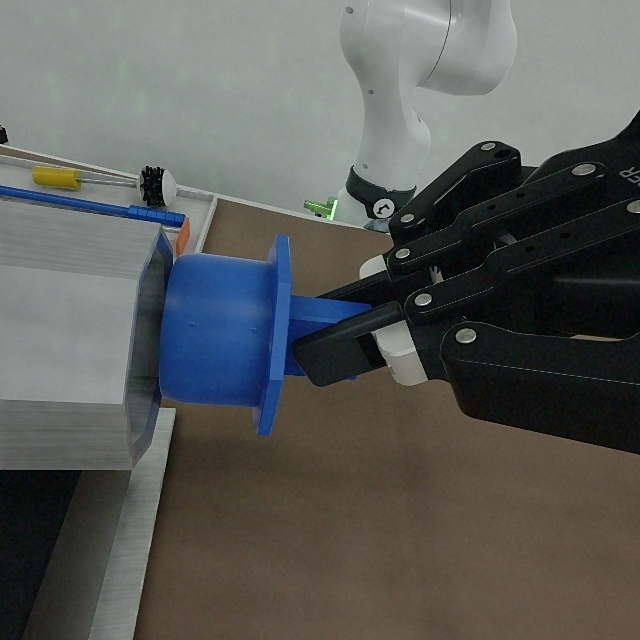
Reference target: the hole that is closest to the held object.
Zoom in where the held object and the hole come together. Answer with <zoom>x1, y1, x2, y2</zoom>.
<zoom>30, 230, 390, 590</zoom>
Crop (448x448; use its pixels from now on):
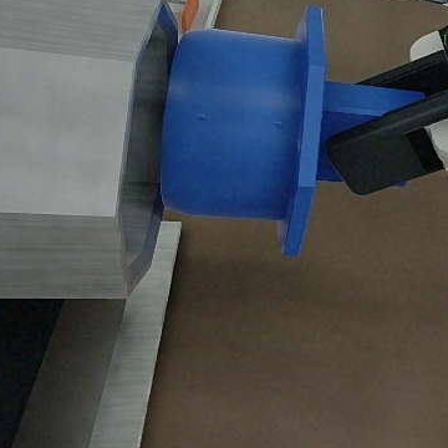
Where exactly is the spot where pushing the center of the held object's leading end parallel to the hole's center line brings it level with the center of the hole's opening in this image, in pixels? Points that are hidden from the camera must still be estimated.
(173, 118)
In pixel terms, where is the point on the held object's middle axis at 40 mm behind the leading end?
(330, 133)
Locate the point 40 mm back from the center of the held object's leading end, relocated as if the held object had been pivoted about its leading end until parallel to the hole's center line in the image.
(329, 132)
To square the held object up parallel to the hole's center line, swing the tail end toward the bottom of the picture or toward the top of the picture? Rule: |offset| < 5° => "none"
none
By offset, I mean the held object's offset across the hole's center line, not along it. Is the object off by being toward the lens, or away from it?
Away from the lens, 23.3 mm.
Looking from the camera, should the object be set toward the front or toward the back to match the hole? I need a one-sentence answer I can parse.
It should be set toward the front.
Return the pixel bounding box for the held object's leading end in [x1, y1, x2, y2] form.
[159, 30, 192, 209]
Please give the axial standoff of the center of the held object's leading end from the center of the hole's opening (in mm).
1.2 mm
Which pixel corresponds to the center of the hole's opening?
(156, 141)
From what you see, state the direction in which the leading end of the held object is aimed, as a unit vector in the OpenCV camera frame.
[-0.97, -0.10, -0.21]
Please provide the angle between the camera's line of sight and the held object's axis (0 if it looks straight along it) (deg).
82°
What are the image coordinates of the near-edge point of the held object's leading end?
(162, 115)
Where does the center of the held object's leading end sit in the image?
(178, 119)
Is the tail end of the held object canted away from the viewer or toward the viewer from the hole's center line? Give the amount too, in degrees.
toward, 1°
